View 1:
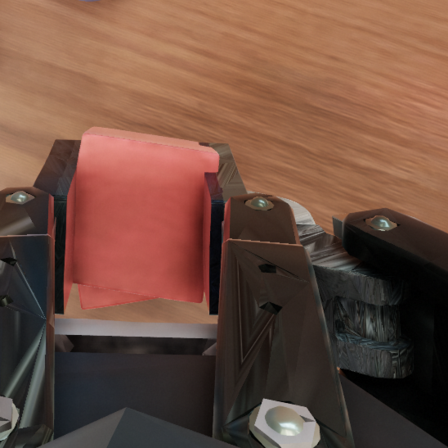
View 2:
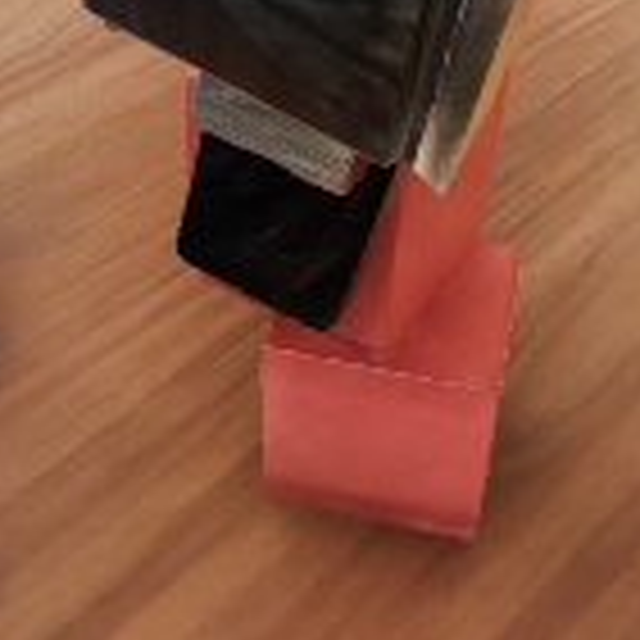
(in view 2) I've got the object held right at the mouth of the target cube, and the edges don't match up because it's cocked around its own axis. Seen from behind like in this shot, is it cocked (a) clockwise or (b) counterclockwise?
a
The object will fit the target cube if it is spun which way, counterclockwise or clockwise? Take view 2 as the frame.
counterclockwise
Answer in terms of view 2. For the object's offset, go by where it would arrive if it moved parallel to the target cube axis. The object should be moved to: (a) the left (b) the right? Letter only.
b
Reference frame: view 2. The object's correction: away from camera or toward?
Toward the camera.
